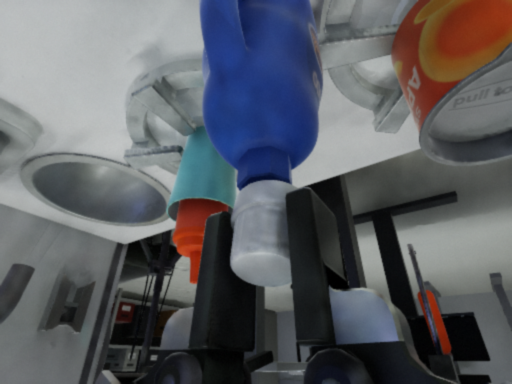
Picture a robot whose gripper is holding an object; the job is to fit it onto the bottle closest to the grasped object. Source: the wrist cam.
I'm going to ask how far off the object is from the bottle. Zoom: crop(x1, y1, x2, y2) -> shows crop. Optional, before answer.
crop(210, 100, 410, 300)
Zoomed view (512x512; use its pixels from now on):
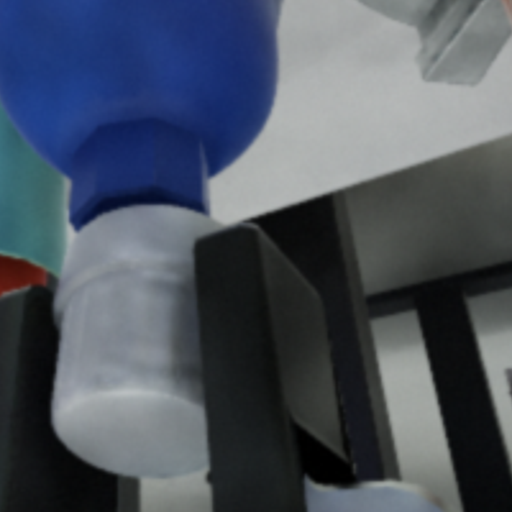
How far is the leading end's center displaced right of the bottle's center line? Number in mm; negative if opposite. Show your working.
Leading end at (160, 274), bottle at (141, 227)
Gap along the axis ≈ 8.3 mm
Pushed straight on, it lands at (158, 220)
Its miss has a component of 17.3 px right
Scale that way ≈ 7.4 px/mm
Offset = 17.3 / 7.4 = 2.3 mm
Final answer: +2.3
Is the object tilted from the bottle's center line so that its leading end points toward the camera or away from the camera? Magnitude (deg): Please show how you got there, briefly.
If it were straight, the object would be seen about 62° from end-on
It's seen about 47° from end-on
Its tail end leans 62 - 47 = 15° toward the camera, so its leading end points away from the camera
Final answer: away, 15°
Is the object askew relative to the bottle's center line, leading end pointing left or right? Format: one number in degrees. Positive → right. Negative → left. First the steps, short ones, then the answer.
Leading end at (160, 274)
20 mm back along its center line: (141, 408)
If it were straight, that would be at (163, 430)
The difference has a component of 21.4 px left
At about 9.01 px/mm, that's 21.4 / 9.01 = 2.4 mm
Its tail end leans asin(2.4 / 20) = 7° that way, so its leading end points right
Final answer: +7
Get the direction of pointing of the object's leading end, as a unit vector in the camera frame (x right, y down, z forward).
[0.14, -0.68, 0.72]
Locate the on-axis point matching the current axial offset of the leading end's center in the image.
(142, 281)
